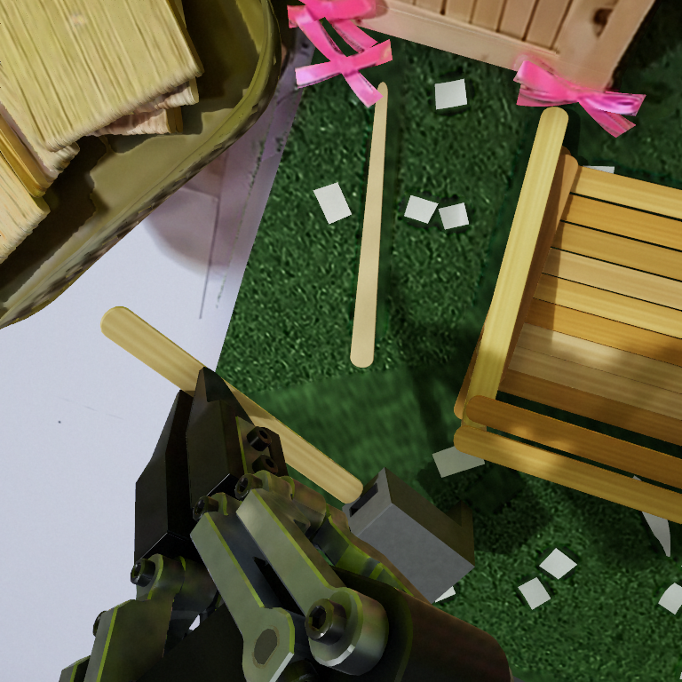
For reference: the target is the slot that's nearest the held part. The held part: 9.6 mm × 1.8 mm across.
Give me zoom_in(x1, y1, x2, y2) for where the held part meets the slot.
zoom_in(260, 410, 410, 560)
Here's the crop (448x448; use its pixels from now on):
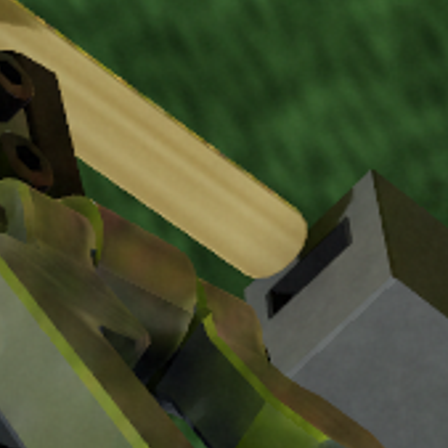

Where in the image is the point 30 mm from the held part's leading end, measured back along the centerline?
(124, 135)

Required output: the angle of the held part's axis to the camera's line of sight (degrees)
49°

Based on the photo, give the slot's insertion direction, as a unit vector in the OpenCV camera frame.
[0.74, 0.62, 0.28]

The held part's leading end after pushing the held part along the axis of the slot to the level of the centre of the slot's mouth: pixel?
(307, 268)

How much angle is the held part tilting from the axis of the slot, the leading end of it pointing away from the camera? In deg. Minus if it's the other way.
+16

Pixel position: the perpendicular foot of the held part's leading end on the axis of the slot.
(293, 256)

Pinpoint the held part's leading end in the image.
(291, 256)

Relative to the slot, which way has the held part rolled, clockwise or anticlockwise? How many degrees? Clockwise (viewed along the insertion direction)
Anticlockwise, 13°

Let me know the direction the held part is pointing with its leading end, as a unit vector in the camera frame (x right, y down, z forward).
[0.63, 0.57, 0.53]

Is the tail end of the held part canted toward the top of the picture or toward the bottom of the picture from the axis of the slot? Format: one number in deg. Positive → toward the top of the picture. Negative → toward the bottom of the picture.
-1

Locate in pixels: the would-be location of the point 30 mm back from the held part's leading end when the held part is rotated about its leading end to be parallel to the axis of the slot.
(100, 111)

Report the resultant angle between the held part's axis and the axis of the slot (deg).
16°
